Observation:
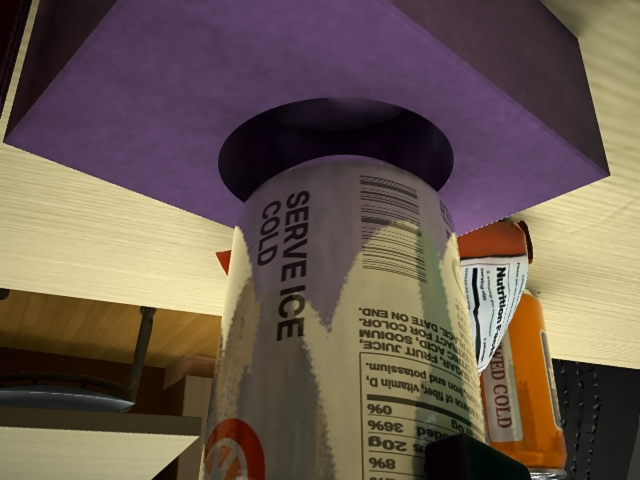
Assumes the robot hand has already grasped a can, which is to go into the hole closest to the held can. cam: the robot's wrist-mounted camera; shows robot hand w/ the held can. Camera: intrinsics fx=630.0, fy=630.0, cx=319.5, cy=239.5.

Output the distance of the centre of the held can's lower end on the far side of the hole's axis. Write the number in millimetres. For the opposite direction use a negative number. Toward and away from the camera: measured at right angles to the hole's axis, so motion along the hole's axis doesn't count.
+9.4

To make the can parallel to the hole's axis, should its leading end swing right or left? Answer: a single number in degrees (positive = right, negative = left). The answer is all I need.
-1

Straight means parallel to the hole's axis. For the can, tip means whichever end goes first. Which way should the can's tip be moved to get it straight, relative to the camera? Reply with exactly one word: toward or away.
toward

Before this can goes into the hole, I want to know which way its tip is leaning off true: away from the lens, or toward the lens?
Away from the lens
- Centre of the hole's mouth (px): (335, 171)
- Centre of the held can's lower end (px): (344, 217)
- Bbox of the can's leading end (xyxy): [257, 152, 431, 270]
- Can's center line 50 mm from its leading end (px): (345, 383)
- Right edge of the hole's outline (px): (452, 169)
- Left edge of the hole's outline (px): (219, 174)
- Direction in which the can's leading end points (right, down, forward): [0.02, -0.76, 0.65]
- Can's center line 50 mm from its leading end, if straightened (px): (348, 403)
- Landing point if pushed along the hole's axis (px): (343, 189)
